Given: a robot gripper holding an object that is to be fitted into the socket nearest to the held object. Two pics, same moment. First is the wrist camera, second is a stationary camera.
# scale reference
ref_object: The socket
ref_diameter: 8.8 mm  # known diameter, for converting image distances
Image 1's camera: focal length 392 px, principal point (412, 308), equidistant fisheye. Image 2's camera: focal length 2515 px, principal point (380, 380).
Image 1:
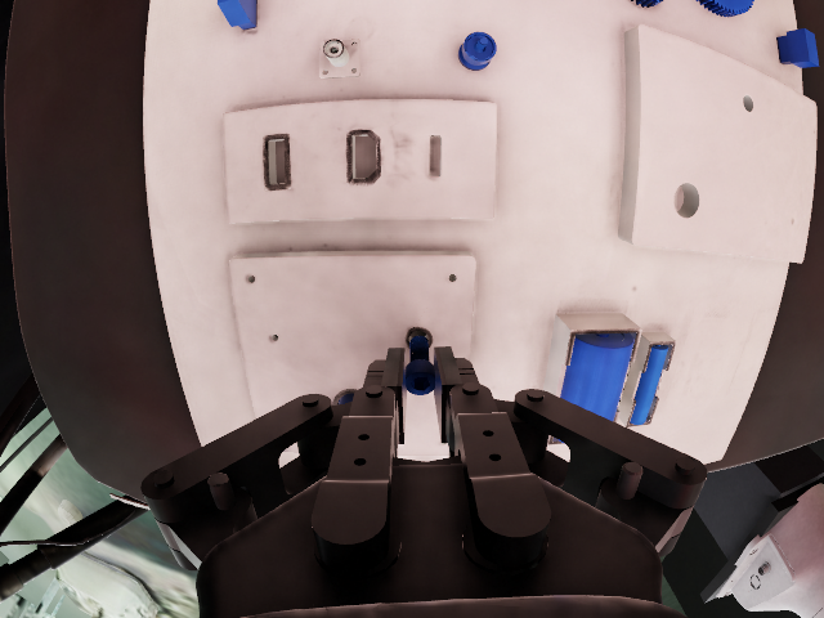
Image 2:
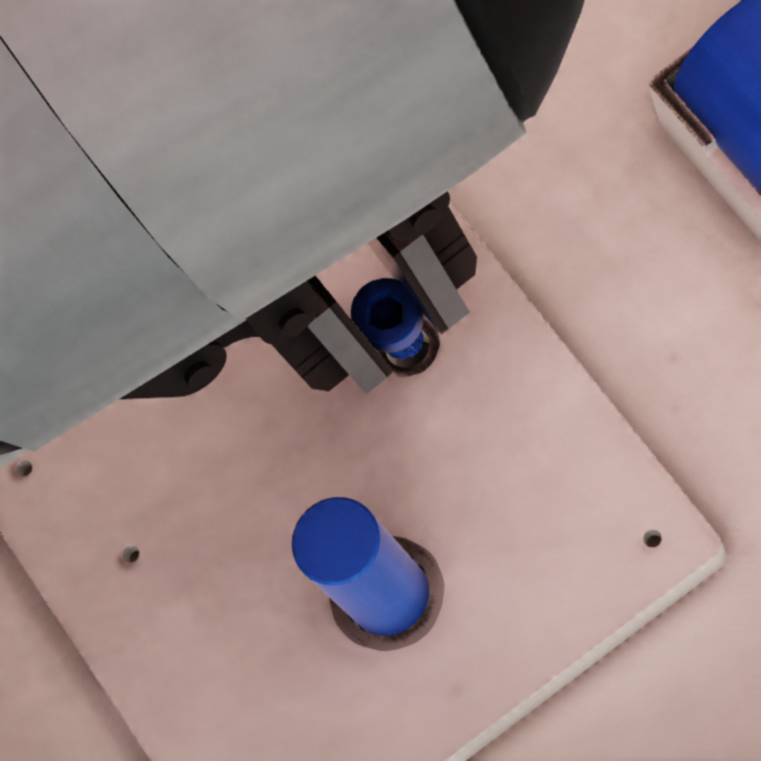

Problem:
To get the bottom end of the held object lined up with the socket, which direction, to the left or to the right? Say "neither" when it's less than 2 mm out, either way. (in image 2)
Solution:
neither
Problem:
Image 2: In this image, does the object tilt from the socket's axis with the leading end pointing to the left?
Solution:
yes
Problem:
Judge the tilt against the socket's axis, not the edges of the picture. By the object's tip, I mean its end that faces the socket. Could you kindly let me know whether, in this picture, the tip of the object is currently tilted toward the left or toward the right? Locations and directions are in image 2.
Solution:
The tip is tilted toward the left.
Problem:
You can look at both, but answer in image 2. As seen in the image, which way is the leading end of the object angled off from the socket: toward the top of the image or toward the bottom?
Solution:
top
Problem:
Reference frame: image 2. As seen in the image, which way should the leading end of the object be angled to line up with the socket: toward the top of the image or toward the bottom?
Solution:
bottom
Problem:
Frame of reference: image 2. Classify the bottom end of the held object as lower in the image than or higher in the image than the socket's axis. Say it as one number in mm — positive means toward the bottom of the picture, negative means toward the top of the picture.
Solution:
-0.3
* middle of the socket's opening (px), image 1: (418, 339)
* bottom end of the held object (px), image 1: (419, 342)
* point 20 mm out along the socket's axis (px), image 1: (420, 360)
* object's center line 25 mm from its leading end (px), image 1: (420, 379)
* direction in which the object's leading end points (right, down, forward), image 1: [-0.01, -0.51, 0.86]
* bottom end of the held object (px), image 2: (402, 339)
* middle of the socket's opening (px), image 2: (407, 346)
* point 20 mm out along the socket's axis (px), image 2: (384, 312)
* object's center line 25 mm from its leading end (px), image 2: (386, 314)
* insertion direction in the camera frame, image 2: [0.22, 0.31, 0.92]
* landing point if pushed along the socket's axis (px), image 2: (406, 344)
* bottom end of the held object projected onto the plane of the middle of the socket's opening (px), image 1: (418, 338)
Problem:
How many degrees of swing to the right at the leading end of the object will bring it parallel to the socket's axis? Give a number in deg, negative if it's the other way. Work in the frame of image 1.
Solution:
-1.2
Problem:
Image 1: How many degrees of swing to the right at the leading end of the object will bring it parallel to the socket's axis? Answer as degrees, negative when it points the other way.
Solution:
-1.2
